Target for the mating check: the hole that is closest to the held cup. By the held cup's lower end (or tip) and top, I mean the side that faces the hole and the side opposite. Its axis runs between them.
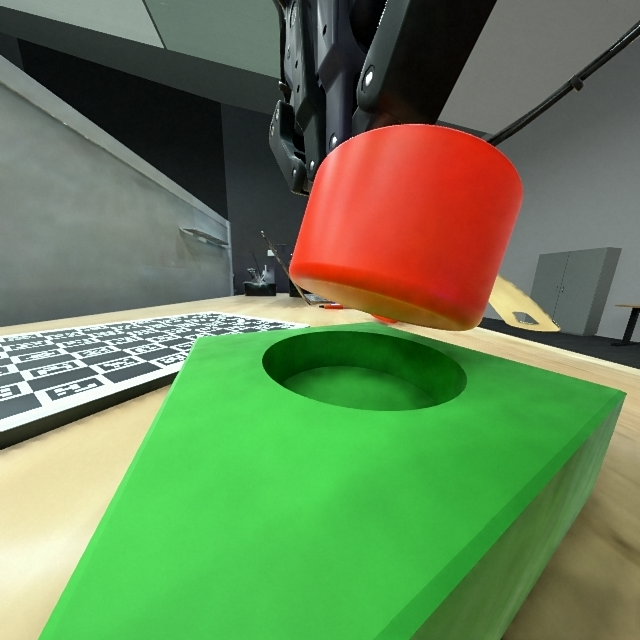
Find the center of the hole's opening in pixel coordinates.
(355, 352)
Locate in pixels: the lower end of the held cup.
(369, 307)
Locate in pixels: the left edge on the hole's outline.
(273, 344)
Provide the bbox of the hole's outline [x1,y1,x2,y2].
[262, 330, 466, 410]
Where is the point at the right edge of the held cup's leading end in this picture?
(461, 334)
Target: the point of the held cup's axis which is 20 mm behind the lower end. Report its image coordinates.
(387, 253)
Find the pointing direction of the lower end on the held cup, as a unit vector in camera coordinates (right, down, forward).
[-0.31, 0.95, 0.02]
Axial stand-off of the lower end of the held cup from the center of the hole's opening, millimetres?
16.8 mm
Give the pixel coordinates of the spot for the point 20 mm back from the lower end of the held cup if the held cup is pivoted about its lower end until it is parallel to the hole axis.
(373, 248)
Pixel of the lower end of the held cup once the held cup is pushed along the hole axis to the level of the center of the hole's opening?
(366, 351)
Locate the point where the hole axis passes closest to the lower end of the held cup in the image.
(357, 307)
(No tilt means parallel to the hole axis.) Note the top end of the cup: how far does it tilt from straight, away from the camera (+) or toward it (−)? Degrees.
13°
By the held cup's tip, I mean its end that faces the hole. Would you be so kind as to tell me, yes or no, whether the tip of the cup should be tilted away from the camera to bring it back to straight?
Yes
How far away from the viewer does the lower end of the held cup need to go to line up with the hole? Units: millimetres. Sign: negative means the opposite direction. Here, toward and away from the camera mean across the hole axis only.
-2.0
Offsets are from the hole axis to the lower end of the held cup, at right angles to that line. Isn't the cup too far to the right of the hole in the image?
Yes
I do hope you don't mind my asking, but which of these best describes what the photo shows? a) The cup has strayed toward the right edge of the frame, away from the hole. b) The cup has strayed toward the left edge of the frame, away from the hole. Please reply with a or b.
a
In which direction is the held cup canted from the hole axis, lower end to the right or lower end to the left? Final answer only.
Left
